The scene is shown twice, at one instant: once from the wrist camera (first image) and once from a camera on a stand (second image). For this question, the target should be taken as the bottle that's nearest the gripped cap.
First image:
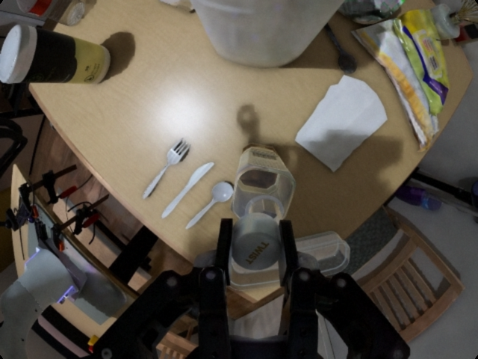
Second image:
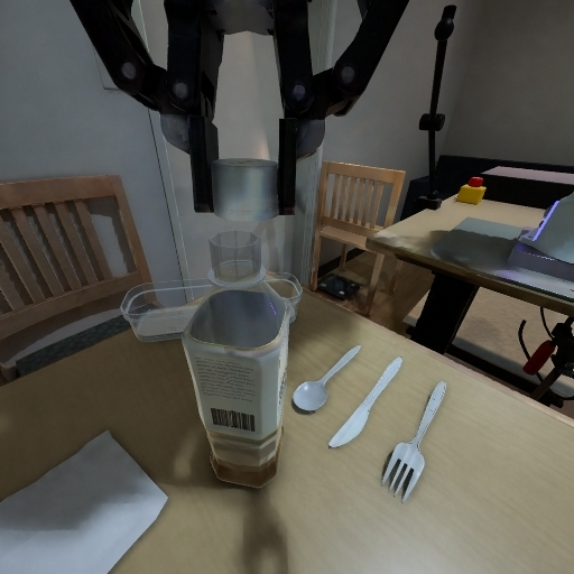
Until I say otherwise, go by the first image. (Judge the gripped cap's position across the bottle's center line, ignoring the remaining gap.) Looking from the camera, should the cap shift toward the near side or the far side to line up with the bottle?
Far side
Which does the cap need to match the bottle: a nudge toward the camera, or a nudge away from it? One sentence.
It needs a nudge away from the camera.
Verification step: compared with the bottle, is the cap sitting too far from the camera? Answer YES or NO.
NO
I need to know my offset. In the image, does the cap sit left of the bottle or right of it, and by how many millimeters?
Left of it, 7.3 mm
